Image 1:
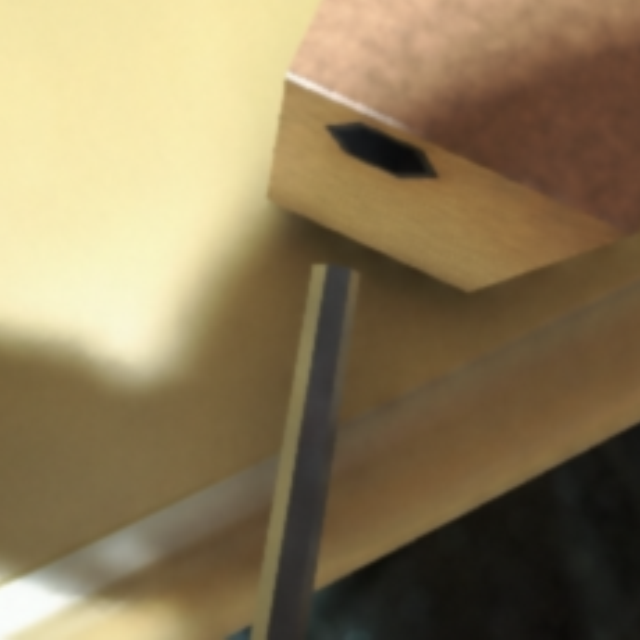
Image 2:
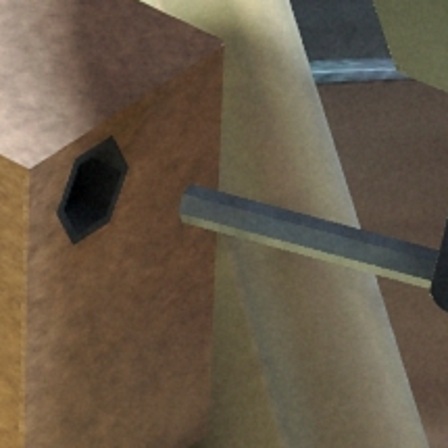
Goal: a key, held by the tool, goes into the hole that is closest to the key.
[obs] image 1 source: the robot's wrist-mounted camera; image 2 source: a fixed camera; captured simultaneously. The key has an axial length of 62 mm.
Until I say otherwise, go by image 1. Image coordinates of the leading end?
[336, 269]

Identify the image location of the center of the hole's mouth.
[381, 152]

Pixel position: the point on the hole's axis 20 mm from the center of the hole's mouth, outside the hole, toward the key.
[300, 338]

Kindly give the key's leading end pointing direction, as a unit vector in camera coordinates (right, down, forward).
[0.18, -0.92, 0.34]

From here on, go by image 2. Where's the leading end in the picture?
[186, 202]

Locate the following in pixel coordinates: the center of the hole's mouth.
[92, 190]

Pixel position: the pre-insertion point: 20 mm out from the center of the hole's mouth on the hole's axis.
[230, 258]

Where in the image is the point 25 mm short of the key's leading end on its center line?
[392, 258]

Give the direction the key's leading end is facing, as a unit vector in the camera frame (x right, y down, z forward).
[-0.90, -0.25, 0.35]

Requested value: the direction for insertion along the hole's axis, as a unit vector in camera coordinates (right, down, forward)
[-0.77, -0.39, 0.51]

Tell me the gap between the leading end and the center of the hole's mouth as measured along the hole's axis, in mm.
13 mm

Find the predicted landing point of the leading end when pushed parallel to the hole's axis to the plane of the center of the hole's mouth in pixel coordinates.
[95, 158]

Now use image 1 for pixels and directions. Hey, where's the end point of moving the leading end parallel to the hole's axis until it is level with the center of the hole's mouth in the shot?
[391, 142]

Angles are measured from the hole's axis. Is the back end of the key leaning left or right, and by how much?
Right, 14.2°

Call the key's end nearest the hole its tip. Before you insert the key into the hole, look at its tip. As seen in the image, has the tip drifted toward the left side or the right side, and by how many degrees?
The left side, 14.2 degrees

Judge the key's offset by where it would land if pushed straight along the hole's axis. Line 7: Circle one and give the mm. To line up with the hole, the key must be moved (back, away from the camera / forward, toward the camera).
Back, away from the camera, 4 mm

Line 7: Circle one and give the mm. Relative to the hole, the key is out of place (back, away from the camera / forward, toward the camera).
Forward, toward the camera, 4 mm

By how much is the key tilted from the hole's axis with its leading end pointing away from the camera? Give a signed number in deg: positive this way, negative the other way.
+0.7

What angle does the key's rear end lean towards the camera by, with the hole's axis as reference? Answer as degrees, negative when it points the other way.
+0.7

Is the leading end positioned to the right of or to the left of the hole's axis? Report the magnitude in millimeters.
Right, 1 mm
